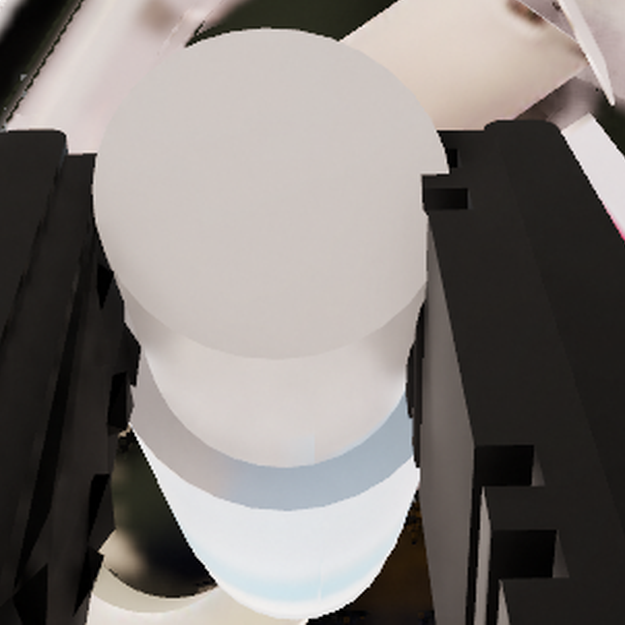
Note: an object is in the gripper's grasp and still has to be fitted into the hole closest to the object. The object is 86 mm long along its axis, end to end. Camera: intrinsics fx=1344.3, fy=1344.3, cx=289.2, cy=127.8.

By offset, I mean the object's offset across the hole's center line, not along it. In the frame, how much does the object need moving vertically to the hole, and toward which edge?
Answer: 0.6 mm, toward the top edge

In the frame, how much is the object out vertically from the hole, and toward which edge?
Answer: 0.6 mm, toward the bottom edge

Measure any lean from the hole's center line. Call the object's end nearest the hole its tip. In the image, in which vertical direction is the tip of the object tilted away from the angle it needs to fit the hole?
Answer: Down

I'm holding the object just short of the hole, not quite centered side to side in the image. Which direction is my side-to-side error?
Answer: Rightward.

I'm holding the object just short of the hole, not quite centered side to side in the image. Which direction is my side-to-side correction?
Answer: Leftward.

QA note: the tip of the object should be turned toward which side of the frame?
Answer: Right

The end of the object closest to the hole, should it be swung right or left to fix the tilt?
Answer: It should be swung right.
